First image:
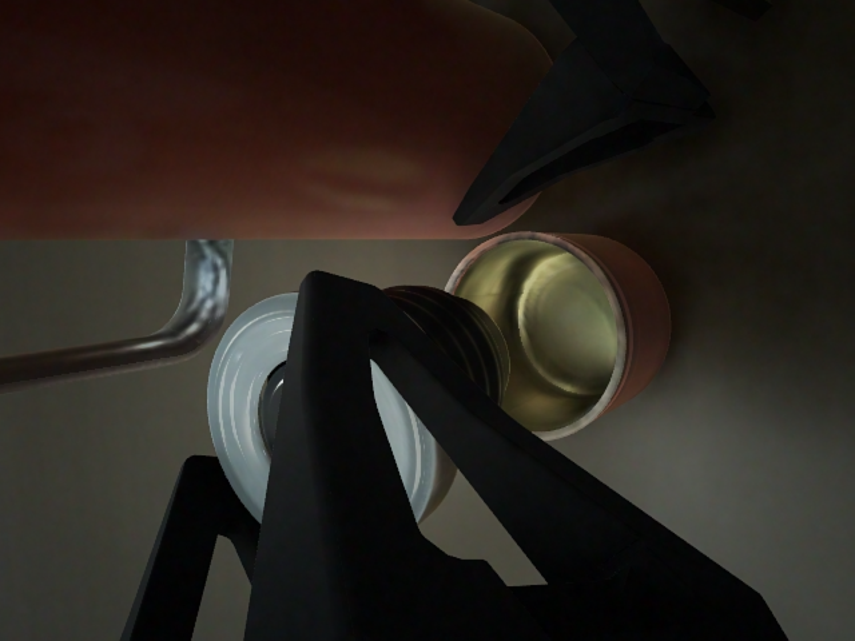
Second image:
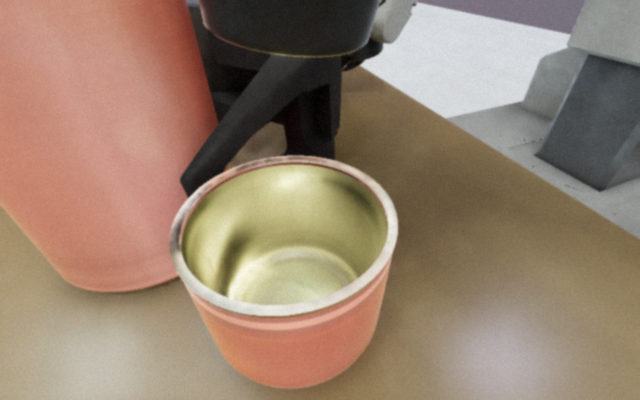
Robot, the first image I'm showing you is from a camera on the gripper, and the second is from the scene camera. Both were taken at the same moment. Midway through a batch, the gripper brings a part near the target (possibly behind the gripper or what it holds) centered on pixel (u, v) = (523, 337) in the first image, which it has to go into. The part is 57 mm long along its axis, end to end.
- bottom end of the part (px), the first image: [451, 358]
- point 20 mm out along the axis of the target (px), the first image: [489, 346]
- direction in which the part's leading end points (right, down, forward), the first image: [0.49, -0.20, 0.85]
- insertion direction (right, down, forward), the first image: [0.58, -0.10, 0.81]
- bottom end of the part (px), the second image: [288, 30]
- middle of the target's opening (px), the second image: [285, 213]
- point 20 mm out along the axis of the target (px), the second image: [278, 153]
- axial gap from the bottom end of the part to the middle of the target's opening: 46.8 mm
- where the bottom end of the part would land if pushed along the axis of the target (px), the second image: [301, 206]
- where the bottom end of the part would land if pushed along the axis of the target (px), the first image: [538, 336]
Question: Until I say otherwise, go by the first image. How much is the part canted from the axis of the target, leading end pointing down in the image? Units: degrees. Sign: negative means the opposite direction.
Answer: -7
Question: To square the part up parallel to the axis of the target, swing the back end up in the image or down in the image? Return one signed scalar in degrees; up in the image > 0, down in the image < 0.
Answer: 7
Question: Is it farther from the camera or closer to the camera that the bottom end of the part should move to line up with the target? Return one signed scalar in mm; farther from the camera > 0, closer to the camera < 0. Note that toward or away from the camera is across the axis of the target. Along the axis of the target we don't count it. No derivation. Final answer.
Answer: 5.2
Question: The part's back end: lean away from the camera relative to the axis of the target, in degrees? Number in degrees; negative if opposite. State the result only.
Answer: -4
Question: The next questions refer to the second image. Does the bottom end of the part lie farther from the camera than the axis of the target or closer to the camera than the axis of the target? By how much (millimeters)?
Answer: farther, 2.1 mm
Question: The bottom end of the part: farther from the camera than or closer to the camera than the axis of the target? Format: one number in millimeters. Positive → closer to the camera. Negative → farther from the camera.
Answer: -2.1
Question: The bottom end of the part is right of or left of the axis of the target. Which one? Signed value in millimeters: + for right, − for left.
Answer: 4.8
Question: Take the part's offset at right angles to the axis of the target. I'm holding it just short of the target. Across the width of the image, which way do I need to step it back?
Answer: To the left.
